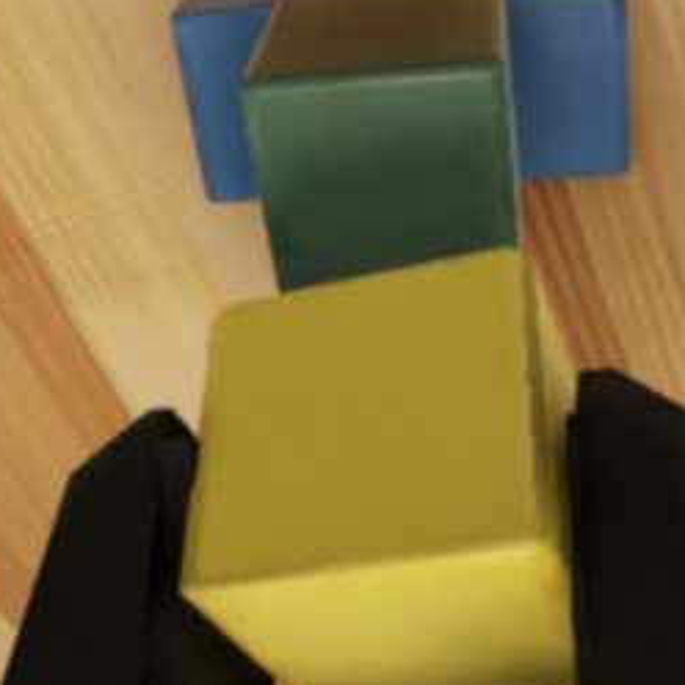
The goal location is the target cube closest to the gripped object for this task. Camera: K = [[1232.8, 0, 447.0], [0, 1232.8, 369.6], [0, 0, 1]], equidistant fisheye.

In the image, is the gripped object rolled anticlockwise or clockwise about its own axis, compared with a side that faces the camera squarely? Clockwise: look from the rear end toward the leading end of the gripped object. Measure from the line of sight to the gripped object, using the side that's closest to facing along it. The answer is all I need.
anticlockwise
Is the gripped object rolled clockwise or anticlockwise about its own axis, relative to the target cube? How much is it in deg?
anticlockwise, 11.0°
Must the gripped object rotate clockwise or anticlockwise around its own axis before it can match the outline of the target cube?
clockwise
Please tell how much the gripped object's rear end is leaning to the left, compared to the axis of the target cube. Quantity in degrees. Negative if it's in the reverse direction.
-3.6
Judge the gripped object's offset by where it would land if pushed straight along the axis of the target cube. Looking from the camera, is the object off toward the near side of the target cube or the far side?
Far side
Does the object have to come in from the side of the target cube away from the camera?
Yes
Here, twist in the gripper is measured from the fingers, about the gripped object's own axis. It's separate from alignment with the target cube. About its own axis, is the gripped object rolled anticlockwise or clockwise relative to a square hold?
anticlockwise
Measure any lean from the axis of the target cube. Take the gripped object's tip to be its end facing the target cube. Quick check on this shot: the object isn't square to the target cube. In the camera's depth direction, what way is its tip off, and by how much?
Toward the camera, 17.8°
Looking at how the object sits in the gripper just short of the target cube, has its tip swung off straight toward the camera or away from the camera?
Its tip has swung 17.8° toward the camera.
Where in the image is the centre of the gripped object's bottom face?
[414, 369]
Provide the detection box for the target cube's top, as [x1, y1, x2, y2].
[234, 60, 523, 319]
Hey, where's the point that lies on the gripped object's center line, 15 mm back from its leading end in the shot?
[413, 506]
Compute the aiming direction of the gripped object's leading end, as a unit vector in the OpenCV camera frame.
[-0.01, -0.81, 0.59]
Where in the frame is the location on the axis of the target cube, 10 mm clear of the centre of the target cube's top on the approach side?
[379, 241]
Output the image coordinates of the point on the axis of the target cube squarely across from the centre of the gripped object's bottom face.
[366, 332]
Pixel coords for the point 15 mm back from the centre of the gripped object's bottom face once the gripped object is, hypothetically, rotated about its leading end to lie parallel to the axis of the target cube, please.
[407, 471]
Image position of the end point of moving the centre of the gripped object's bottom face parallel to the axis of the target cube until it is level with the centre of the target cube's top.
[424, 230]
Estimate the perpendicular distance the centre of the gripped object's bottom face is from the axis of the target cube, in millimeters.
6.1 mm
